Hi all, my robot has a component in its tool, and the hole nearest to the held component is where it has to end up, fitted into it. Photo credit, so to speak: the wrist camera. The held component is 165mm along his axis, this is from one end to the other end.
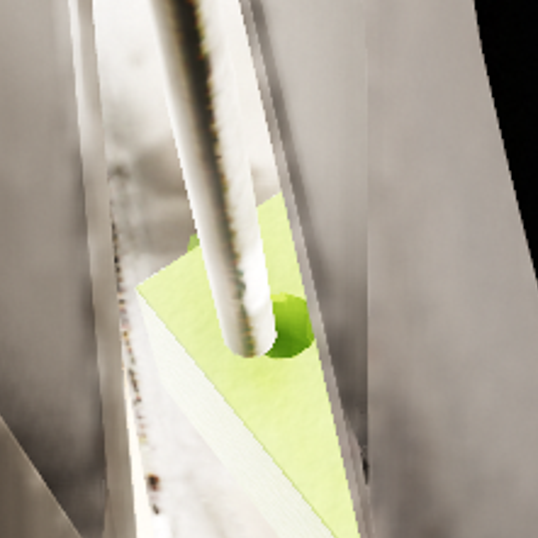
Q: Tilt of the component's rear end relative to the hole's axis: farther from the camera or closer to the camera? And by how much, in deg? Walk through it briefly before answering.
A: Leading end at (249, 333)
50 mm back along its center line: (213, 147)
If it were straight, that would be at (211, 106)
The difference has a component of 39.2 px closer to the camera
At about 7.81 px/mm, that's 39.2 / 7.81 = 5.0 mm
Its rear end leans asin(5.0 / 50) = 6° that way, so its leading end points farther from the camera
=> Closer, 6°
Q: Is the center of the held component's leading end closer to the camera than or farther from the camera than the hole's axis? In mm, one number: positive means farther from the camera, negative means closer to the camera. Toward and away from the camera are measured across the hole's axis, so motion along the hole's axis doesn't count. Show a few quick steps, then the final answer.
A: Leading end at (249, 333), hole at (280, 325)
Gap along the axis ≈ 8.5 mm
Pushed straight in, it lands at (254, 363)
Its miss has a component of 34.2 px closer to the camera
Scale that way ≈ 6.58 px/mm
Offset = 34.2 / 6.58 = 5.2 mm
=> -5.2
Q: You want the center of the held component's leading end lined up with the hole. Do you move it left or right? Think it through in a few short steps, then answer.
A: Leading end at (249, 333), hole at (280, 325)
Gap along the axis ≈ 8.5 mm
Pushed straight in, it lands at (254, 363)
Its miss has a component of 30.8 px left
Scale that way ≈ 7.36 px/mm
Offset = 30.8 / 7.36 = 4.2 mm
=> Right
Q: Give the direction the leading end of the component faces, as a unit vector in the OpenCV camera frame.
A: [0.20, 0.52, 0.83]
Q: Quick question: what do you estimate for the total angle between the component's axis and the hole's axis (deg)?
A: 6°
